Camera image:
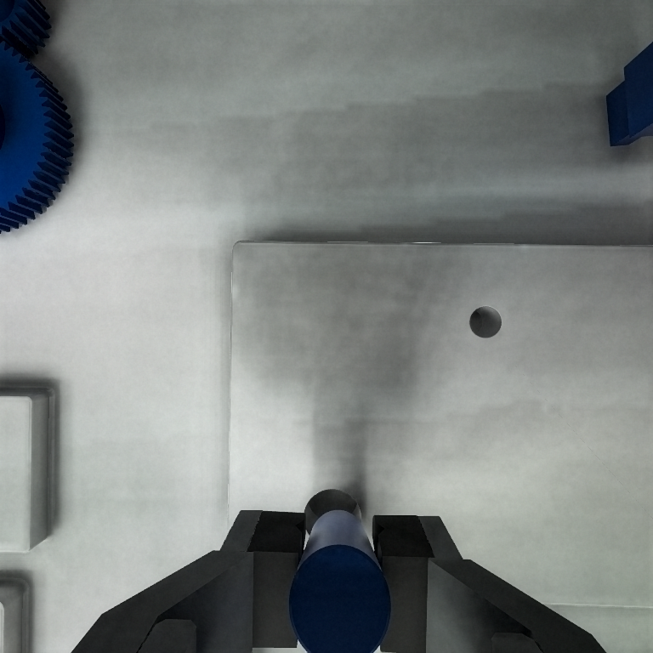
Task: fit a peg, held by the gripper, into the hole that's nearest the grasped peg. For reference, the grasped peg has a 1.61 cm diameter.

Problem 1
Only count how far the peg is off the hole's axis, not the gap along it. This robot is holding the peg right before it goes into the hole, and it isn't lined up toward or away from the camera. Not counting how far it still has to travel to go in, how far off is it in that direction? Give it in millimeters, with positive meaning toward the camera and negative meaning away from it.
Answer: -4.0 mm
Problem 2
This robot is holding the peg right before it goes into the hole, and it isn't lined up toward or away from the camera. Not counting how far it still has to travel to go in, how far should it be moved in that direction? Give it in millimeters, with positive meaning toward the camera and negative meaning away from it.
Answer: +4.0 mm
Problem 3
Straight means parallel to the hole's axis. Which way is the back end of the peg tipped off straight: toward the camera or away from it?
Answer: The back end is tipped toward the camera.
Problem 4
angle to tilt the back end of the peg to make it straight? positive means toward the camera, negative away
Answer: -21°
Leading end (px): (338, 541)
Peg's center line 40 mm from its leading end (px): (339, 585)
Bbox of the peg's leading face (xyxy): [309, 509, 367, 574]
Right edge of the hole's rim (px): (361, 518)
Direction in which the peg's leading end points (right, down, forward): [0.03, 0.35, 0.94]
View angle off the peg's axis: 10°
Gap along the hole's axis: 4.8 mm
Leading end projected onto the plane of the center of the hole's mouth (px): (338, 531)
